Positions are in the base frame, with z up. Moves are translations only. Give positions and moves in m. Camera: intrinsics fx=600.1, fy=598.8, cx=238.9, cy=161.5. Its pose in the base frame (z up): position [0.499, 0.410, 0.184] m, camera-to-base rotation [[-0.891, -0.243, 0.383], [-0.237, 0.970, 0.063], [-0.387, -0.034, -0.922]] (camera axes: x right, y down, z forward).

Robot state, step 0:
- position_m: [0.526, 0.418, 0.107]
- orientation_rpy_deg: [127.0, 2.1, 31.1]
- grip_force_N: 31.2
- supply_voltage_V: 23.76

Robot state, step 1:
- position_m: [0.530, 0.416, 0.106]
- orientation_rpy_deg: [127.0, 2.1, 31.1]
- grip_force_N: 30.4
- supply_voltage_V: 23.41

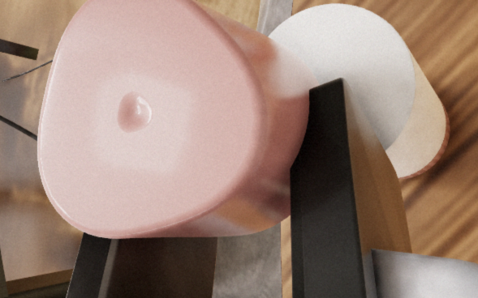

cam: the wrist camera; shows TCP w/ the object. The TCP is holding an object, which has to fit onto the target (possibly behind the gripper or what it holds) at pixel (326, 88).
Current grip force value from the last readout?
30.4 N
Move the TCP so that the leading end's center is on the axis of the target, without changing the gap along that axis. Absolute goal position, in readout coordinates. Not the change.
[0.523, 0.406, 0.106]
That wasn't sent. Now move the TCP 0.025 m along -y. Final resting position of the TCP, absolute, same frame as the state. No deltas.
[0.530, 0.391, 0.106]
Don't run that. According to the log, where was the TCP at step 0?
[0.526, 0.418, 0.107]
